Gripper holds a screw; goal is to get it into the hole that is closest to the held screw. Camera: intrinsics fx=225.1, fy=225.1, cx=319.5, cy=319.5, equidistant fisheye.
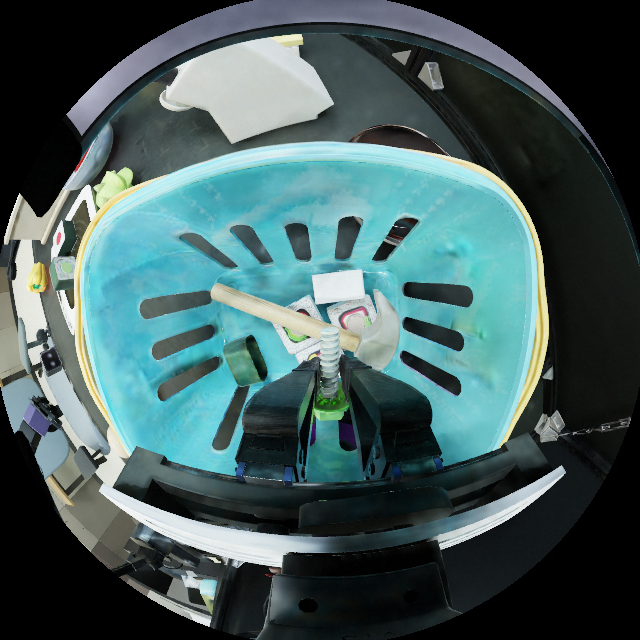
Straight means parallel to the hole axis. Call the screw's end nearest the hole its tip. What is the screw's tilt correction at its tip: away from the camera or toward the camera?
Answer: The tip needs 8.6° toward the camera.
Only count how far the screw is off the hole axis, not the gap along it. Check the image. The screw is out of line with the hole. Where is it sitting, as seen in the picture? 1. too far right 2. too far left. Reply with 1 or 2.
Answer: 2
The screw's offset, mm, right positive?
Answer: -3 mm
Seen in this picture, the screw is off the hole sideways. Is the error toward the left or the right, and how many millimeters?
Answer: Toward the left, 3 mm
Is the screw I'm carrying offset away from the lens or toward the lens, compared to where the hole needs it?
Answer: It's offset toward the lens.
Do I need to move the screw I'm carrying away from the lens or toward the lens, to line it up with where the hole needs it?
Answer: I need to move it away from the lens.
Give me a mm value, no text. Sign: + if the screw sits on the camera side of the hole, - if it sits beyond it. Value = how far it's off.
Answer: 14
